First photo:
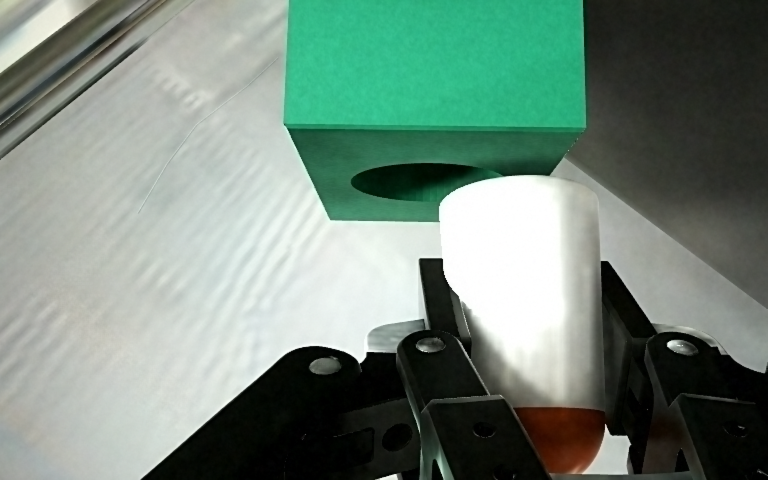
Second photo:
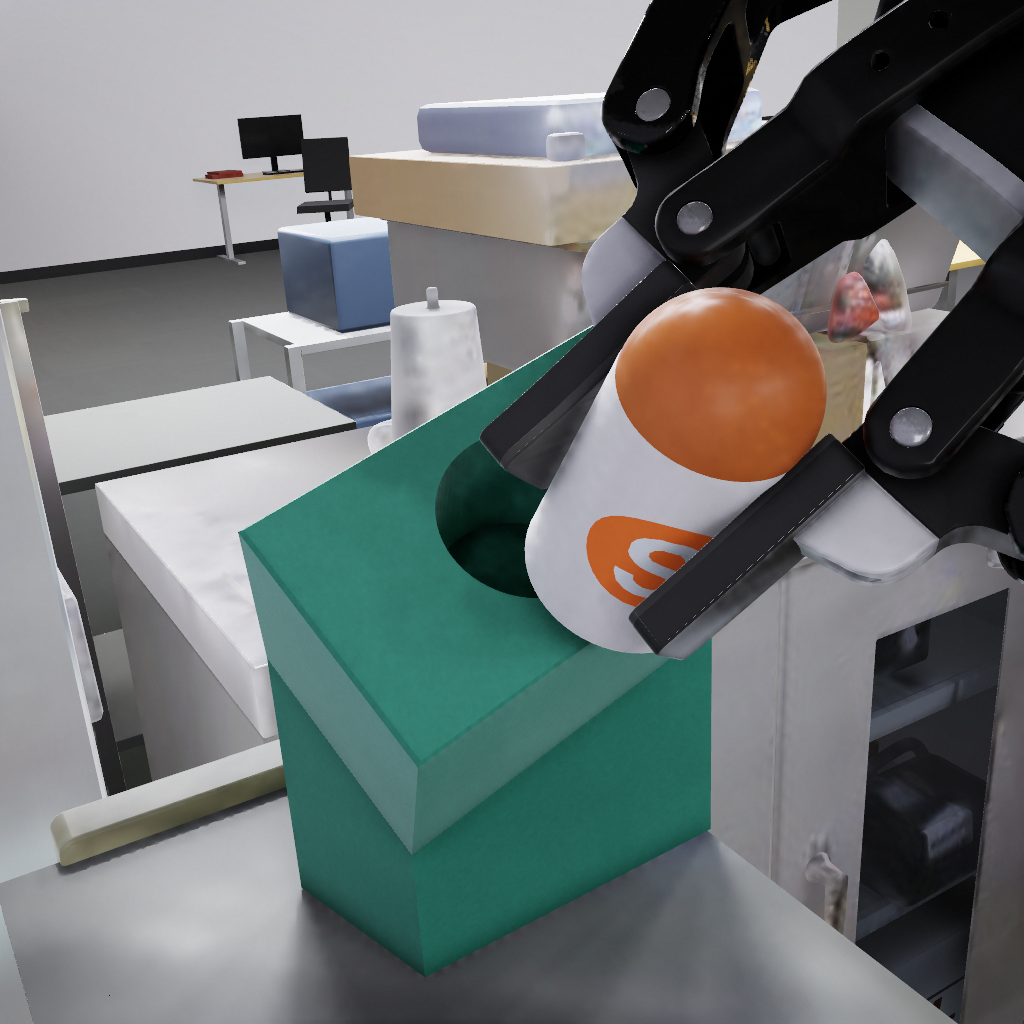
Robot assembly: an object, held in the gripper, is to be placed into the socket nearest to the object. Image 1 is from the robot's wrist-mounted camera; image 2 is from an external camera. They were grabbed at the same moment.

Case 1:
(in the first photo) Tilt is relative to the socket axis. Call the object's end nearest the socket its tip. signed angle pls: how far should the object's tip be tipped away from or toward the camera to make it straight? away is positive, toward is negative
-8°
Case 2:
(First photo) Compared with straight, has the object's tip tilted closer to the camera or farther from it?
Farther from the camera.
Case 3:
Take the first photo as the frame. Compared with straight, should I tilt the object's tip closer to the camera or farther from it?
Closer to the camera.
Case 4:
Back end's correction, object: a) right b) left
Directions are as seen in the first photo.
b
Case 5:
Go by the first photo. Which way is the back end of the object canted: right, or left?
It's canted right.
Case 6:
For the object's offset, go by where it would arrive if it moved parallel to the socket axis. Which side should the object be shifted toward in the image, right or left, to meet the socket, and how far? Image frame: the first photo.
Left, 19.5 mm
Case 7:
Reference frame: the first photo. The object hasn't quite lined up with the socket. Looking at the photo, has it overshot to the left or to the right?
It has overshot to the right.
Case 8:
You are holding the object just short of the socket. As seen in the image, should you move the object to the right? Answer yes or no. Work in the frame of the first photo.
No
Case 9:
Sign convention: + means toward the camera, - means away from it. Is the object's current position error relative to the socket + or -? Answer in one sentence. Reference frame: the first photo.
The error is +.
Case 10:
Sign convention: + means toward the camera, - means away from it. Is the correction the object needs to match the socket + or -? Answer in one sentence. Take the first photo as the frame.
The correction is -.
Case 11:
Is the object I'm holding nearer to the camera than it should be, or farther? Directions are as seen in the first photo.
It's nearer than it should be.
